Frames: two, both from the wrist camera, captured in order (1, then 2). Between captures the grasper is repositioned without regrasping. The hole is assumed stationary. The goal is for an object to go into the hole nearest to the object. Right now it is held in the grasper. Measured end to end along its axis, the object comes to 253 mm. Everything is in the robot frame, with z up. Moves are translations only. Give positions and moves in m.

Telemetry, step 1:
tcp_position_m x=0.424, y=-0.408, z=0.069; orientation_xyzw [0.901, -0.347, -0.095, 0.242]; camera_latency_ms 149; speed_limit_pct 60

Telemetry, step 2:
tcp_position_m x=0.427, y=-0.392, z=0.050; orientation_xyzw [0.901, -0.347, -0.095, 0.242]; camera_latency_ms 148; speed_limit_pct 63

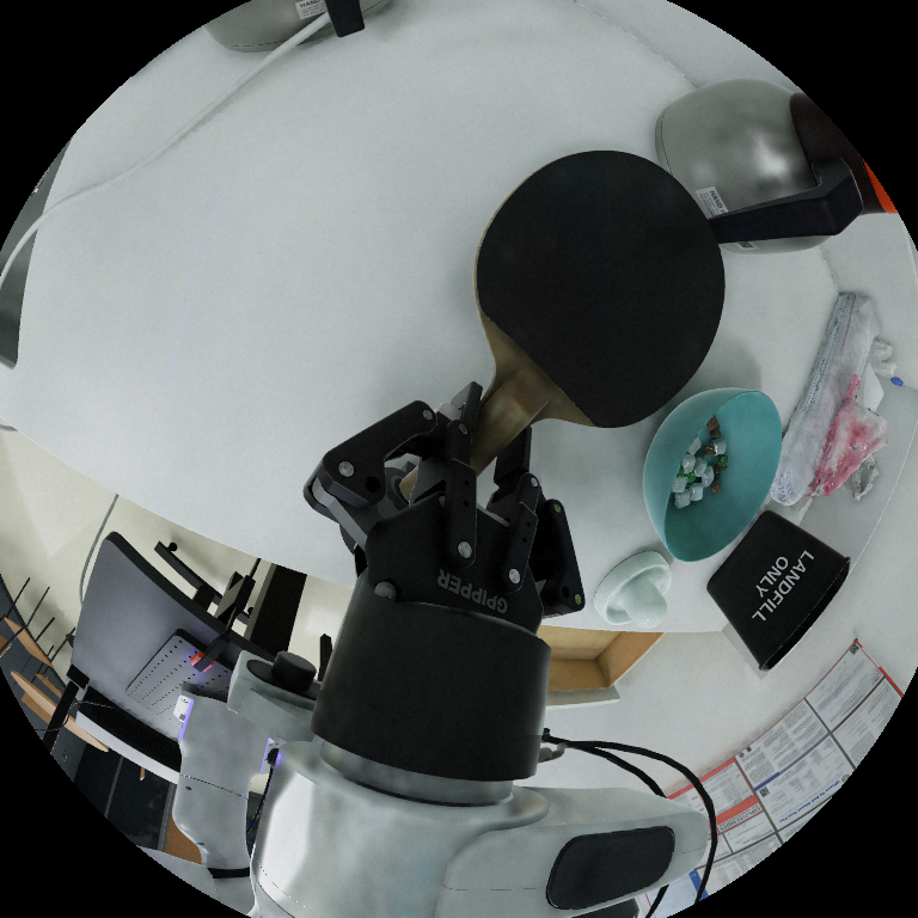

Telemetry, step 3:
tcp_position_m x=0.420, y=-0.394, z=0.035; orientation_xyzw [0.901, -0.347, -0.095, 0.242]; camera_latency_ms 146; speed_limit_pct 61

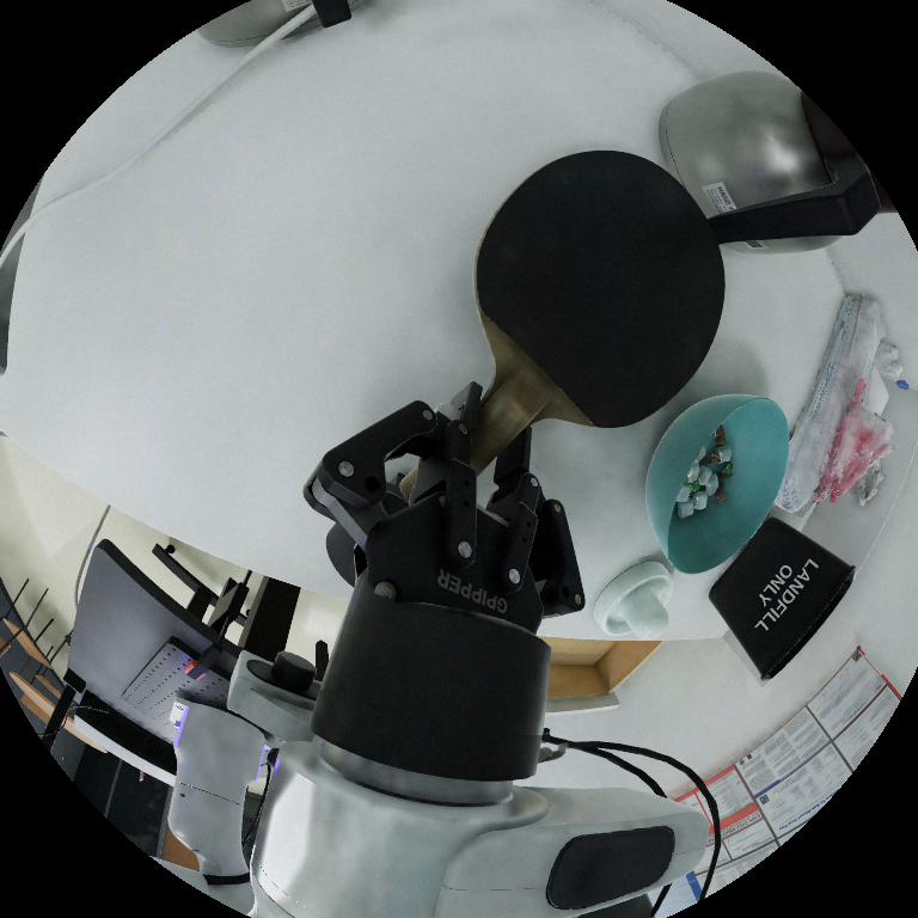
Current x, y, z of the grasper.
x=0.420, y=-0.394, z=0.035
